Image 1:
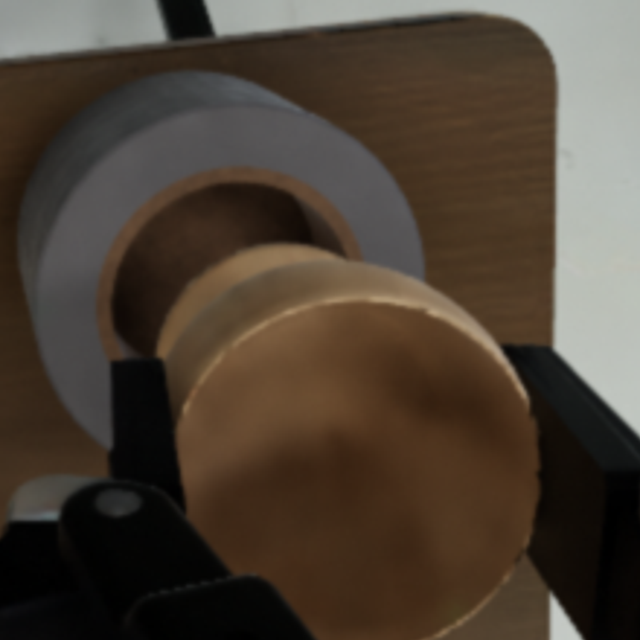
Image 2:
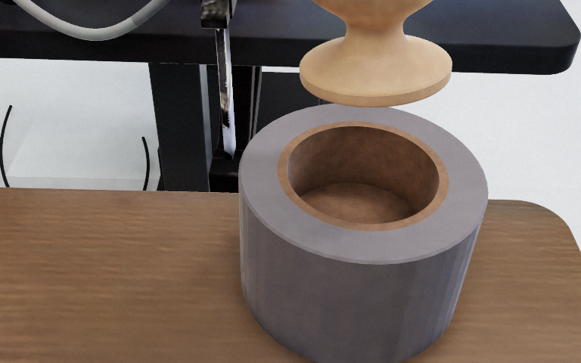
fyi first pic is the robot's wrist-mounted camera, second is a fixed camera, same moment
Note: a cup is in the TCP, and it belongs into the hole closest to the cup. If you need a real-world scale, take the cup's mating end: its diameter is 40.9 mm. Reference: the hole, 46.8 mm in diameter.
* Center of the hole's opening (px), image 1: [232, 302]
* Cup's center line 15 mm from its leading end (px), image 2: [374, 21]
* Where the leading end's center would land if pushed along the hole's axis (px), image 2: [361, 170]
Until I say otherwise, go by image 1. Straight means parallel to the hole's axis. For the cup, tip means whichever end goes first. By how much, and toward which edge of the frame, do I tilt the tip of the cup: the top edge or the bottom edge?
6.5° toward the top edge
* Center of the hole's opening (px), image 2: [362, 170]
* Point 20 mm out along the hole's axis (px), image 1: [258, 336]
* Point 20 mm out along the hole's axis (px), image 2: [369, 117]
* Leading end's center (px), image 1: [279, 365]
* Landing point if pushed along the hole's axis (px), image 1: [231, 302]
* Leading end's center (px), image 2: [374, 74]
